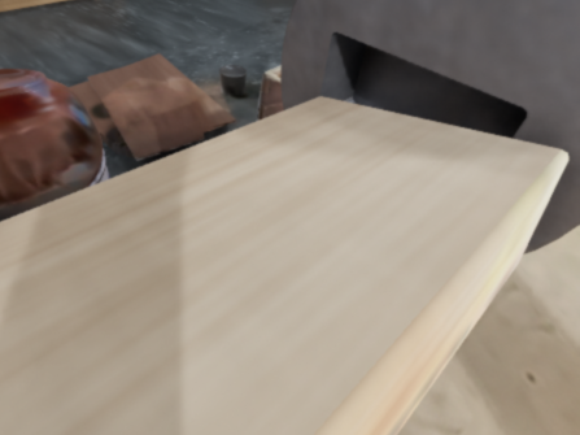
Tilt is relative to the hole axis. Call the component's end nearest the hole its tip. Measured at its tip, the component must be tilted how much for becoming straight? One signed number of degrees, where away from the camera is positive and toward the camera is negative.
-4°

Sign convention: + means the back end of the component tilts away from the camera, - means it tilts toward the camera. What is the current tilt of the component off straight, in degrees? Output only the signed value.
-4

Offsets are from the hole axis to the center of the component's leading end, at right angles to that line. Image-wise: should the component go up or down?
Up

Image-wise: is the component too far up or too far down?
Too far down

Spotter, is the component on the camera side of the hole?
Yes

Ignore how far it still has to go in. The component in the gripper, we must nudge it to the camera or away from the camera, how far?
Away from the camera, 6.8 mm.

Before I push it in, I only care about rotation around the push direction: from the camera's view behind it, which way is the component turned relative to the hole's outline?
Counterclockwise

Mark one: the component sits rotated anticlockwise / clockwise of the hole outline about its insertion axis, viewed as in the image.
anticlockwise
